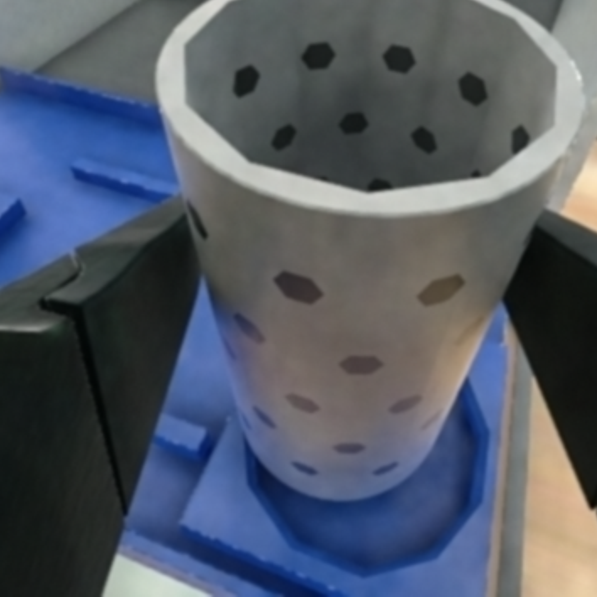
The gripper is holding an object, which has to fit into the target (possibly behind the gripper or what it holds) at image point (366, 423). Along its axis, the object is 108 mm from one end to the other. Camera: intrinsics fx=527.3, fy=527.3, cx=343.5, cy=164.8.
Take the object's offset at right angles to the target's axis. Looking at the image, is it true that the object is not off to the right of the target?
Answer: Yes
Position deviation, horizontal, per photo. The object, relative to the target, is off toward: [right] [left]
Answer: Left
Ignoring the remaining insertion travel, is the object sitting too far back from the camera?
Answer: Yes.
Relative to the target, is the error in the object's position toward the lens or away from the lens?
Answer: Away from the lens
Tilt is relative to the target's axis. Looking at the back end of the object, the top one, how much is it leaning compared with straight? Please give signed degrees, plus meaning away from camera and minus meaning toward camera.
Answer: -2.9°
